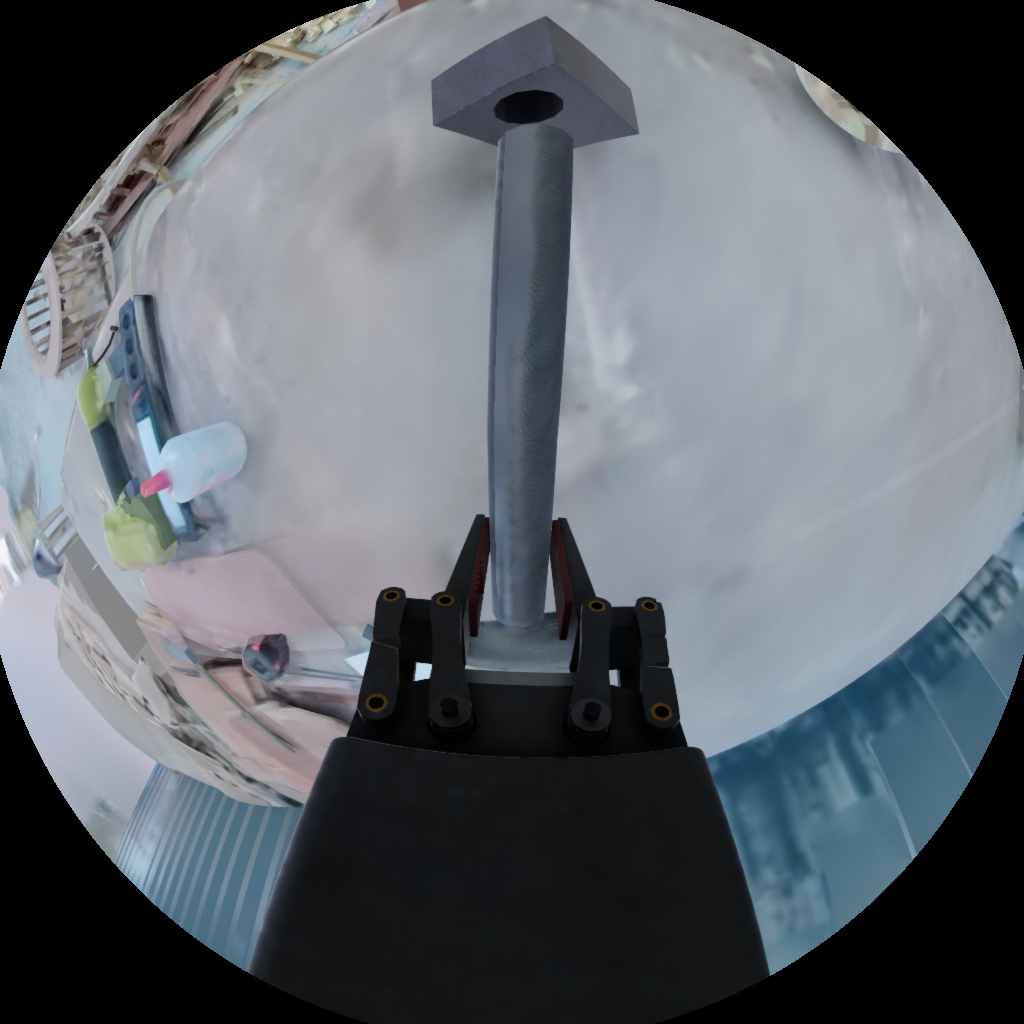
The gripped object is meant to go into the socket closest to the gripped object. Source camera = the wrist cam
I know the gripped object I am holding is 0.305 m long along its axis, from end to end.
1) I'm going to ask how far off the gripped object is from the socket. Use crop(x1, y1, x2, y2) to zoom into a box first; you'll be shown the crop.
crop(300, 0, 770, 470)
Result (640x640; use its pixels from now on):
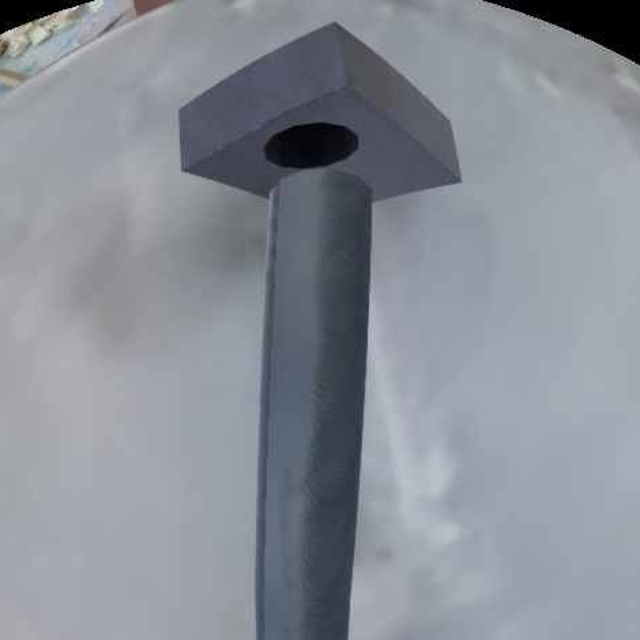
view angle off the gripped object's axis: 56°
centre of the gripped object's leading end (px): (321, 194)
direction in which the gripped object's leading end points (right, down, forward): [0.03, -0.91, -0.41]
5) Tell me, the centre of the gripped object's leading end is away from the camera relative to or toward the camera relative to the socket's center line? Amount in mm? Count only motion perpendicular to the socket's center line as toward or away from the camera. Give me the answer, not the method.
toward, 19.1 mm
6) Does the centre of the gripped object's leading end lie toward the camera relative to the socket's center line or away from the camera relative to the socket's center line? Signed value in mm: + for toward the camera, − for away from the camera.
19.1
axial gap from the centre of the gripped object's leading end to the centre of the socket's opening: 37.3 mm
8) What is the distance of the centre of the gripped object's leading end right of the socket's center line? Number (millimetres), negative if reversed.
1.7
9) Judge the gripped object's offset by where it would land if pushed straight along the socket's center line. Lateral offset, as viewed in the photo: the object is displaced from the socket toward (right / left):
Right
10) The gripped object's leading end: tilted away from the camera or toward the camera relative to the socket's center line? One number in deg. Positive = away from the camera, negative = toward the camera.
5
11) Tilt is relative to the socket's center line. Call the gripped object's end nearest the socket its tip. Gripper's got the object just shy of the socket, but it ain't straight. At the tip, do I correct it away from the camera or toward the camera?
Toward
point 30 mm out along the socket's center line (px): (317, 201)
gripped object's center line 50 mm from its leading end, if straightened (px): (332, 311)
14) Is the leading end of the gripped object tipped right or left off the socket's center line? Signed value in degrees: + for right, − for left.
5
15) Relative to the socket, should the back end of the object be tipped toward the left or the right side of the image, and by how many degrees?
Toward the right side, 5 degrees
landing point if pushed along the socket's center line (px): (312, 123)
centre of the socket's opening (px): (311, 147)
